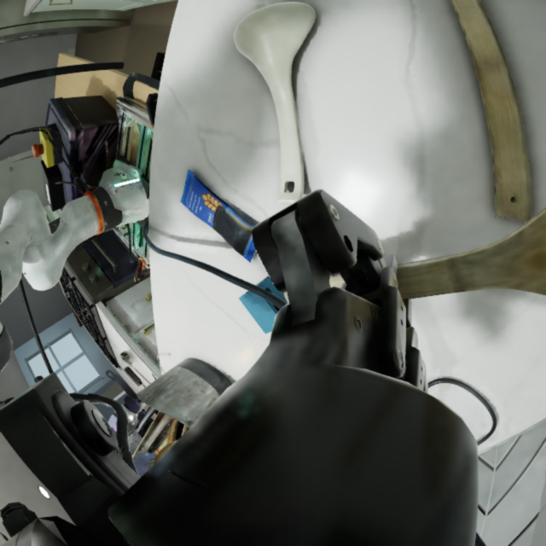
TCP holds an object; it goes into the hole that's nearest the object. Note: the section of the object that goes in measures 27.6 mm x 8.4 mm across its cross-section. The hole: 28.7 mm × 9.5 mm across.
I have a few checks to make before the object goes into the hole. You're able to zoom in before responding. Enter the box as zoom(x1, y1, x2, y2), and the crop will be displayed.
zoom(240, 250, 340, 350)
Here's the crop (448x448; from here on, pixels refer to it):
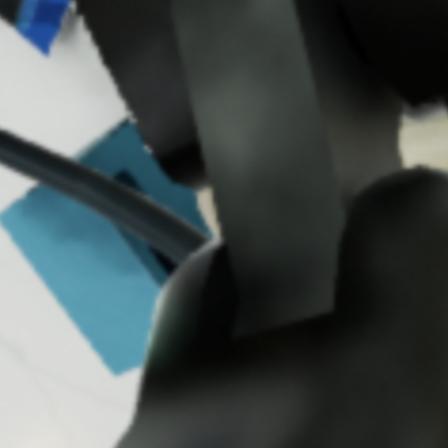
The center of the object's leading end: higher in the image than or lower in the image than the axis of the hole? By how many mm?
lower, 4.2 mm
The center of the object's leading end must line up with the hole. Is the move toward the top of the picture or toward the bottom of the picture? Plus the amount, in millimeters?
up, 4.2 mm
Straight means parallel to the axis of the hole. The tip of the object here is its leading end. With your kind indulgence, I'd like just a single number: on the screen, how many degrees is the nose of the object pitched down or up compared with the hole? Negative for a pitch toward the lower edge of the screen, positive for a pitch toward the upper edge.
+13°
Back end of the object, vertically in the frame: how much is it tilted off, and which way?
13°, down
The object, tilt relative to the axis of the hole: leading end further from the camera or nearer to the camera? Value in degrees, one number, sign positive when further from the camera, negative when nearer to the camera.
12
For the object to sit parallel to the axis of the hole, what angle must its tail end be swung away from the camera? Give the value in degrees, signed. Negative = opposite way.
12
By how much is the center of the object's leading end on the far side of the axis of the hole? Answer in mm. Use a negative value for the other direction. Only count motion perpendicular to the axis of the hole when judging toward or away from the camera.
-3.1
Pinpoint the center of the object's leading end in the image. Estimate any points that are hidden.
(215, 211)
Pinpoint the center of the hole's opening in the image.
(150, 225)
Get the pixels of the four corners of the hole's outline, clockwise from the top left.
(102, 185), (125, 166), (196, 263), (175, 284)
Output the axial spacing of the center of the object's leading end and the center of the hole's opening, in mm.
24.4 mm
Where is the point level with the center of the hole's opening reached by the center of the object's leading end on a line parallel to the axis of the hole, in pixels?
(150, 246)
